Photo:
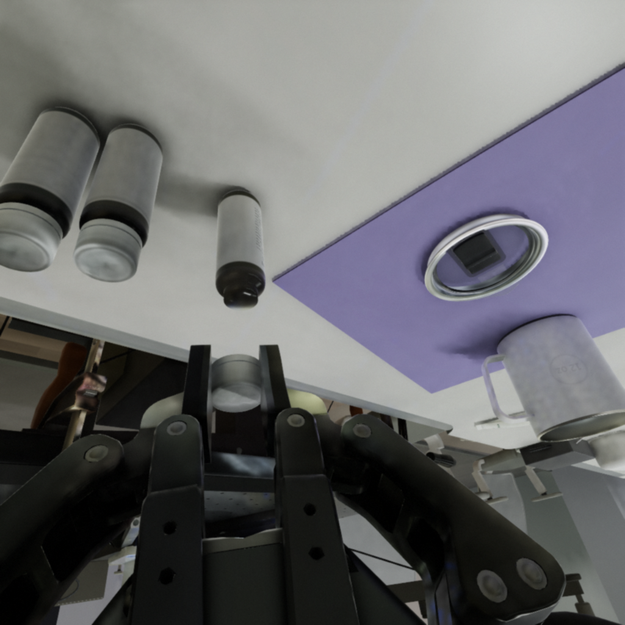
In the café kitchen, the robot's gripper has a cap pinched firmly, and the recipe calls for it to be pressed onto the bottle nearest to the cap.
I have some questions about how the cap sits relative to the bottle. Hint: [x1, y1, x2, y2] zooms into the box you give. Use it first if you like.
[120, 230, 330, 440]
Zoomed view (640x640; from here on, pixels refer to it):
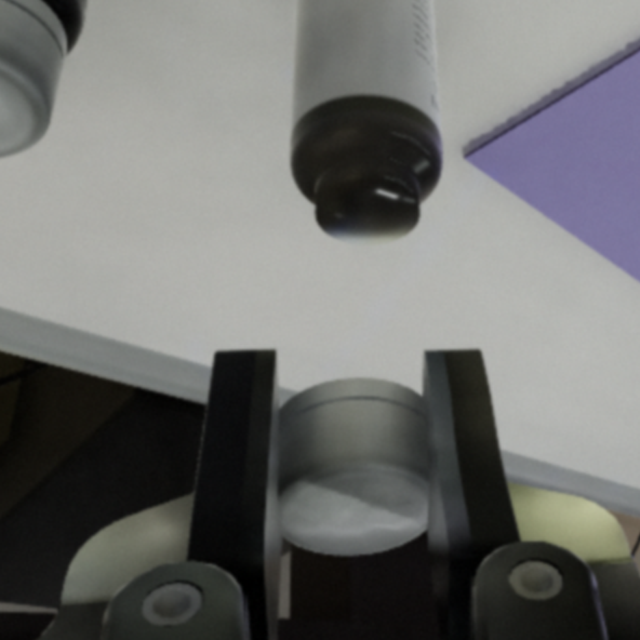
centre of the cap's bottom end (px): [354, 426]
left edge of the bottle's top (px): [314, 215]
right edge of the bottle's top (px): [420, 214]
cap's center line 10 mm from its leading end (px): [356, 490]
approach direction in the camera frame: [-0.12, -0.82, 0.57]
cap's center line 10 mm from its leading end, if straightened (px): [355, 496]
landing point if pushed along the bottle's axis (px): [353, 200]

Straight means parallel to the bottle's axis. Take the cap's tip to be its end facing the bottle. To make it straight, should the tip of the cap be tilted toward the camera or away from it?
The tip should be tilted 10° toward the camera.

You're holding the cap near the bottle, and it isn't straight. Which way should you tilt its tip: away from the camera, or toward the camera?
toward

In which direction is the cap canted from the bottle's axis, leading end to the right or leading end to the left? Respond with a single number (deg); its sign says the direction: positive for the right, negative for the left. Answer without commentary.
-1

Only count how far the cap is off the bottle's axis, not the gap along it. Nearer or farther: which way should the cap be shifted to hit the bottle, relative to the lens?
Farther

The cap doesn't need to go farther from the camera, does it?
Yes, it does.
